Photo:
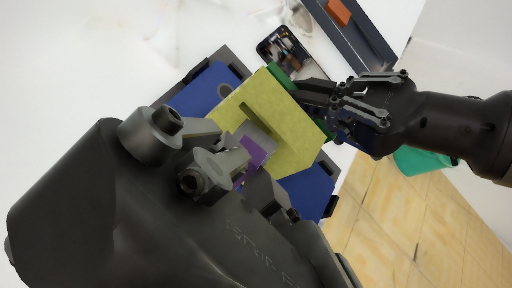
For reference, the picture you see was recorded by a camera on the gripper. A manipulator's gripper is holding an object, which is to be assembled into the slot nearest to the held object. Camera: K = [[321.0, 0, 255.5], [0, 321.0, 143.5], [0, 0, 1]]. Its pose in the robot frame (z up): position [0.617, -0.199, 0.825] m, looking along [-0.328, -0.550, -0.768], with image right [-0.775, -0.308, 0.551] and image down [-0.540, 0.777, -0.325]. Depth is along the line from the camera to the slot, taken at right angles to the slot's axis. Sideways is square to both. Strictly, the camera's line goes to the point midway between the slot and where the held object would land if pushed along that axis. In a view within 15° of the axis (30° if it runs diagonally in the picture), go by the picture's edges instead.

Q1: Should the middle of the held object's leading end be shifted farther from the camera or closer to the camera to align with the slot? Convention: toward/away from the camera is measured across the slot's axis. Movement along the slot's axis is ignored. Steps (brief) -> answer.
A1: Leading end at [261, 133], slot at [255, 119]
Gap along the axis ≈ 2.1 mm
Pushed straight in, it lands at [263, 131]
Its miss has a component of 4.2 px farther from the camera
Scale that way ≈ 1.0 px/mm
Offset = 4.2 / 1.0 = 4.2 mm
Answer: Closer
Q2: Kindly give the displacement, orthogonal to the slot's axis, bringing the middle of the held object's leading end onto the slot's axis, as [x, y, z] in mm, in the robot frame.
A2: [8.6, -2.0, 2.4]
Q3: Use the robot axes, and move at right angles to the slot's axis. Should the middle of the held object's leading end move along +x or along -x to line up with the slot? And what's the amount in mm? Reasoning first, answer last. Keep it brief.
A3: Move right ≈ -8.1 mm, along [-0.95, 0.23, 0.21]
Move farther from the camera ≈ -4.2 mm, along [-0.20, 0.05, -0.98]
x: -8.1 × -0.95 + -4.2 × -0.2 = 8.5 mm
Answer: +x, 8.5 mm
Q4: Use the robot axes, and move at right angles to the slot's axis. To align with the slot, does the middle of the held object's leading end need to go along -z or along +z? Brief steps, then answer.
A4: Move right ≈ -8.1 mm, along [-0.95, 0.23, 0.21]
Move farther from the camera ≈ -4.2 mm, along [-0.20, 0.05, -0.98]
z: -8.1 × 0.21 + -4.2 × -0.98 = 2.4 mm
Answer: +z
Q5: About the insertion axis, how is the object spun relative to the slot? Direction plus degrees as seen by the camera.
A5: CCW 11°
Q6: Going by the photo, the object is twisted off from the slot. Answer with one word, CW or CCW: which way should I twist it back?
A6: CW
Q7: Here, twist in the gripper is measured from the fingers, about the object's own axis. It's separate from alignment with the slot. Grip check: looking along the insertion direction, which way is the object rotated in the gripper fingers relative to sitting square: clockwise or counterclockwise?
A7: Counterclockwise
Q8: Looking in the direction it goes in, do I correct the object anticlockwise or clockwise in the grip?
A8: clockwise
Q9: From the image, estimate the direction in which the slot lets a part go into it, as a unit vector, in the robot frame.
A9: [-0.23, -0.97, 0.00]
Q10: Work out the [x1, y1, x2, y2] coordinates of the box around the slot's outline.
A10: [237, 101, 274, 137]
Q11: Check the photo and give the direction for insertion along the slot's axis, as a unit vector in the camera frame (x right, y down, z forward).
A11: [0.48, -0.63, 0.61]
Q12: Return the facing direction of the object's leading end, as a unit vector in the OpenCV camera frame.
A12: [0.47, -0.61, 0.64]
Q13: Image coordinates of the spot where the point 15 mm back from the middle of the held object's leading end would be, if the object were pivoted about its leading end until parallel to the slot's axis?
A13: [250, 147]
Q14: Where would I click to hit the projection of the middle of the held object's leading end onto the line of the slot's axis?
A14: [254, 121]
